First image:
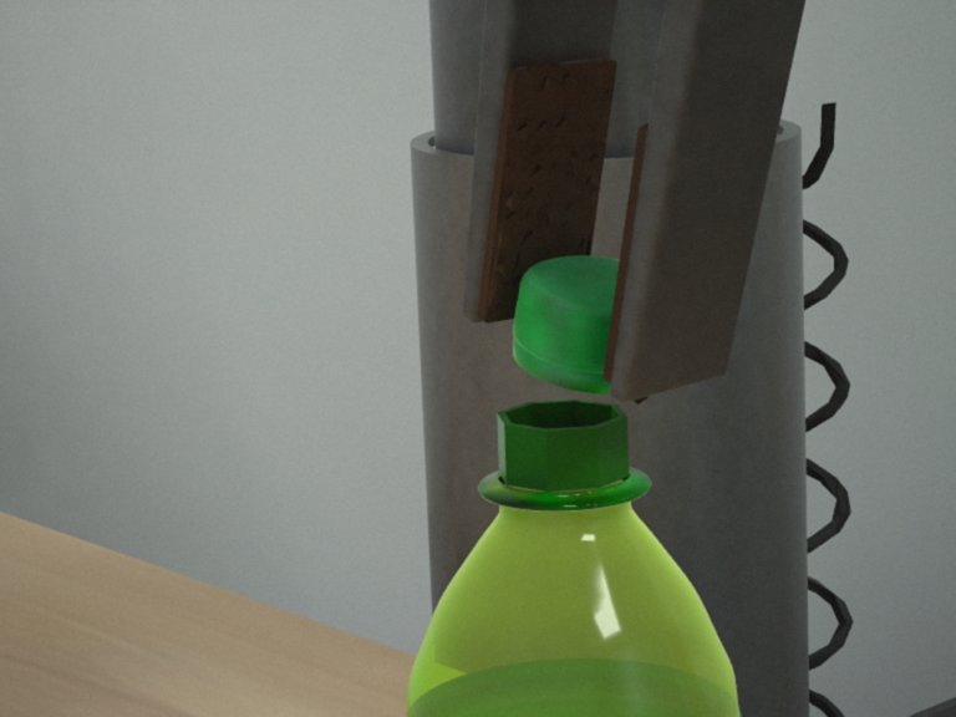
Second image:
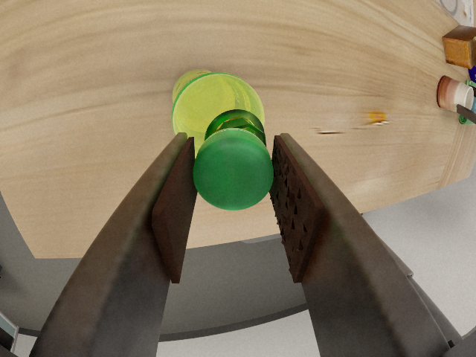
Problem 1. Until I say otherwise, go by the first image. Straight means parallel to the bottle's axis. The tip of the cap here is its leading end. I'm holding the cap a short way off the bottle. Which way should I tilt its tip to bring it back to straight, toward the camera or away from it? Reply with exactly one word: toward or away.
toward

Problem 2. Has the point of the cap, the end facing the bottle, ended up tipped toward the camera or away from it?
Away from it

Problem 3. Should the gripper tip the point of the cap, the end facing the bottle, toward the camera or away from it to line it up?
Toward the camera

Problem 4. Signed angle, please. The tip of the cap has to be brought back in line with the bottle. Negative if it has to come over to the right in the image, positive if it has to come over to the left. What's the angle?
-9°

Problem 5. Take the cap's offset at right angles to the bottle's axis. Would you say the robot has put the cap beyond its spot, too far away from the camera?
No

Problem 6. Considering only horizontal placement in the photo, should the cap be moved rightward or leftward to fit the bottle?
It should be moved leftward.

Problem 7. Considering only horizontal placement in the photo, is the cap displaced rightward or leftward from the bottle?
It's displaced rightward.
